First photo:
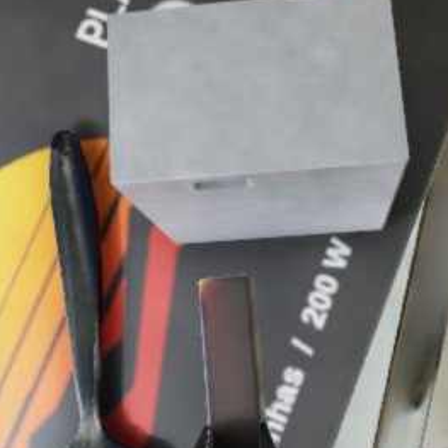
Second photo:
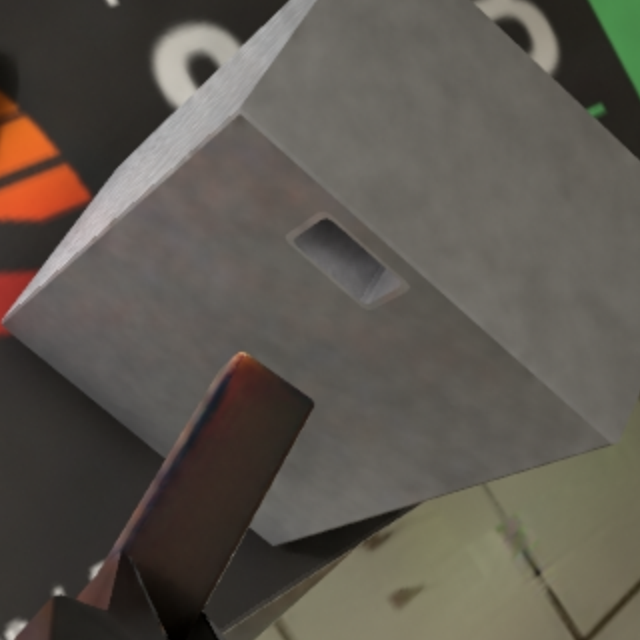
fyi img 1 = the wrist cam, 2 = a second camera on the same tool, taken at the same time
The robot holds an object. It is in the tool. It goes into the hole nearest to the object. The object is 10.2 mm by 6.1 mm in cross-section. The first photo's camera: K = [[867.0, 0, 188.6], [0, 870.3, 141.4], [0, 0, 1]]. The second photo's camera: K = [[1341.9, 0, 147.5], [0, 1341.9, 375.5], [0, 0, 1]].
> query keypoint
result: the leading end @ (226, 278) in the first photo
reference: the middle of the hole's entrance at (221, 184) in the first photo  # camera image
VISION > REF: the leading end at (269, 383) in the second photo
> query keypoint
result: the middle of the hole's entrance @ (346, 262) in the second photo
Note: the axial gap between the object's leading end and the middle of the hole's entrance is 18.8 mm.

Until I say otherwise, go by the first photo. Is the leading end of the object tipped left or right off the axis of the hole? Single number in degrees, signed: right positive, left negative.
-1.2
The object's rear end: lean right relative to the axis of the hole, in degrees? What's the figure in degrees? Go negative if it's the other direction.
1.2
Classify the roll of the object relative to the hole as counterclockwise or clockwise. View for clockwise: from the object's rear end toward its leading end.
Counterclockwise
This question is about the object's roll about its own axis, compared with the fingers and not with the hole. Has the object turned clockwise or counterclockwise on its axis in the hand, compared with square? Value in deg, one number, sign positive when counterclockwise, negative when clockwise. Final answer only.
8.4
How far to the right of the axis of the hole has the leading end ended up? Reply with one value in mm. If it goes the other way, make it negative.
0
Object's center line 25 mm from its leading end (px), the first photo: (236, 410)
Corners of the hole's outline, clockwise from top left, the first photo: (190, 182), (249, 177), (252, 186), (195, 190)
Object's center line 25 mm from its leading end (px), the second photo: (160, 572)
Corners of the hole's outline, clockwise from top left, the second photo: (290, 240), (327, 216), (404, 284), (365, 305)
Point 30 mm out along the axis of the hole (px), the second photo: (224, 463)
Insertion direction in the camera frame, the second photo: [0.49, -0.73, 0.47]
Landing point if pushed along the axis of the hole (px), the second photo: (343, 262)
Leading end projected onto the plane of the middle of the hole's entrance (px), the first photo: (220, 185)
